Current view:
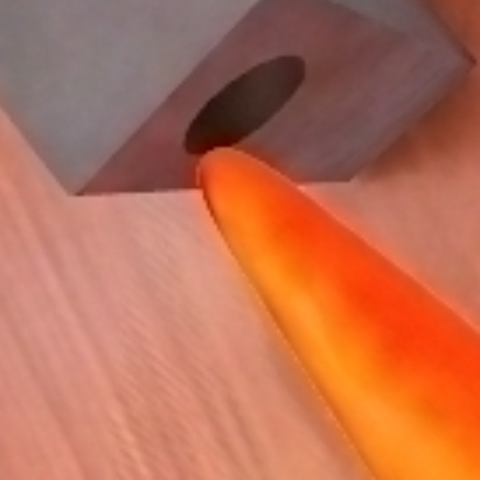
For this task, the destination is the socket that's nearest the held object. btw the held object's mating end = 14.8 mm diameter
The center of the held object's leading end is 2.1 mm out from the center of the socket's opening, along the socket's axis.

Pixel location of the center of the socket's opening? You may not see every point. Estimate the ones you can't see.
(246, 107)
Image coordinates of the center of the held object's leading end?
(207, 155)
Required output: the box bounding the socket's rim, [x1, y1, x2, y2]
[183, 55, 305, 155]
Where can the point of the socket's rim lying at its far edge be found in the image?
(259, 128)
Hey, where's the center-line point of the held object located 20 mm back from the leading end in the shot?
(314, 274)
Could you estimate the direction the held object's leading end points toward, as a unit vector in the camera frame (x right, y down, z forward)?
[-0.67, -0.74, 0.04]
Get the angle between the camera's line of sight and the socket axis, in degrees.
70
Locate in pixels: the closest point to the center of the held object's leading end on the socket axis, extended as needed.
(256, 120)
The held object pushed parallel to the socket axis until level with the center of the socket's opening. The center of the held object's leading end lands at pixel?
(196, 142)
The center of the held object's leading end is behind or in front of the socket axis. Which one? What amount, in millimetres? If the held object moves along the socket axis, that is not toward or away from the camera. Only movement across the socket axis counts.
0.7 mm in front
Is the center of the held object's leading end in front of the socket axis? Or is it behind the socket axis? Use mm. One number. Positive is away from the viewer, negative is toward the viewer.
-0.7
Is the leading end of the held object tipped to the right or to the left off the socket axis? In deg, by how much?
4° left
